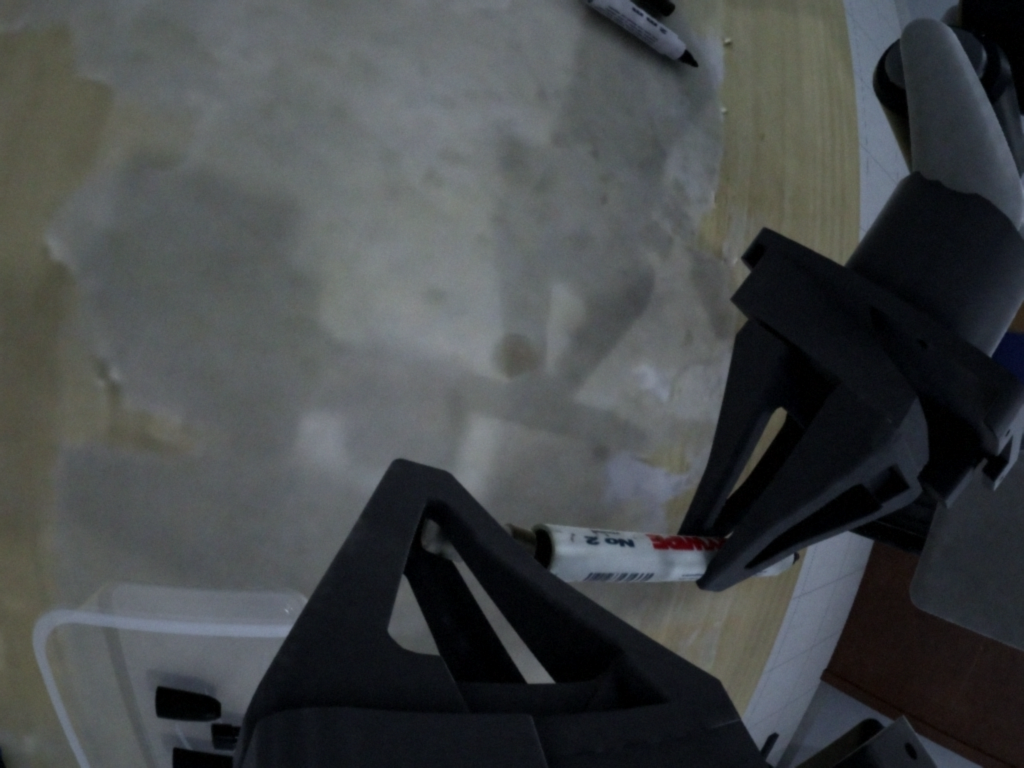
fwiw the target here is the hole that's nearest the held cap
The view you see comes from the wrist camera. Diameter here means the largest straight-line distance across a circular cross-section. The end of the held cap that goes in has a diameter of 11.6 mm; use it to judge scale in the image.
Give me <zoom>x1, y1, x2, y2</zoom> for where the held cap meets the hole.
<zoom>390, 460, 560, 630</zoom>
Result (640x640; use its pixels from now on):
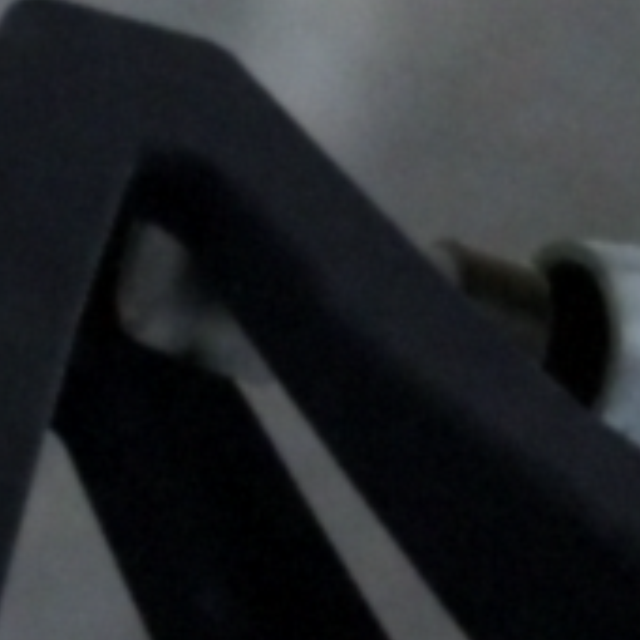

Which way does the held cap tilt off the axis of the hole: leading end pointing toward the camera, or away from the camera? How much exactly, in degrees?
5 degrees toward

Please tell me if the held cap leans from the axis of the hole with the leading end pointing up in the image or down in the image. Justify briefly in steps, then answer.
Leading end at (506, 348)
20 mm back along its center line: (224, 258)
If it were straight, that would be at (222, 321)
The difference has a component of 63.3 px up in the image
At about 16.35 px/mm, that's 63.3 / 16.35 = 3.9 mm
Its rear end leans asin(3.9 / 20) = 11° that way, so its leading end points down in the image
So: down

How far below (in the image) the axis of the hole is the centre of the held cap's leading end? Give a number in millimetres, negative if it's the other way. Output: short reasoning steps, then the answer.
Leading end at (506, 348), hole at (555, 346)
Gap along the axis ≈ 4.0 mm
Pushed straight in, it lands at (557, 352)
Its miss has a component of 5.5 px down in the image
Scale that way ≈ 14.94 px/mm
Offset = 5.5 / 14.94 = 0.4 mm
So: 0.4

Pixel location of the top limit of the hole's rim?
(562, 255)

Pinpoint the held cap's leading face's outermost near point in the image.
(549, 350)

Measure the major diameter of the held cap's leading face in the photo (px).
177

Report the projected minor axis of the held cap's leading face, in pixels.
80

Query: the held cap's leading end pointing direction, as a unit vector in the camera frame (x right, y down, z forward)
[0.86, 0.39, 0.31]

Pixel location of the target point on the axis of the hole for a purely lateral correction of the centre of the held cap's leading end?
(503, 342)
